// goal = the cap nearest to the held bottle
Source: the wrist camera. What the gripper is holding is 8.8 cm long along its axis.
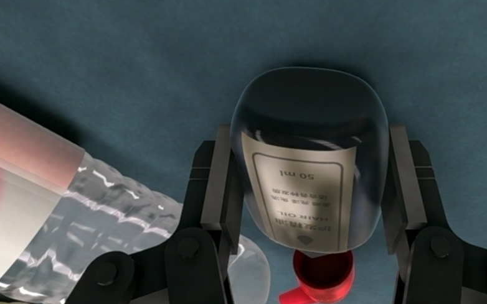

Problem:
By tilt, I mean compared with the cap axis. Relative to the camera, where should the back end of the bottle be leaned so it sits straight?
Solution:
Away from the camera
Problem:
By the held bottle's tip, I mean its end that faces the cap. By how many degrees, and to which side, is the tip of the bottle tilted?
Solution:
3.5° to the left
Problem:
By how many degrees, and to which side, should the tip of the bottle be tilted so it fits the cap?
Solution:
3.5° to the right
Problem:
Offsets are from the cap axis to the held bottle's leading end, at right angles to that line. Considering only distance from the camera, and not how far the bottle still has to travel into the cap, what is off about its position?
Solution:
It is too far from the camera
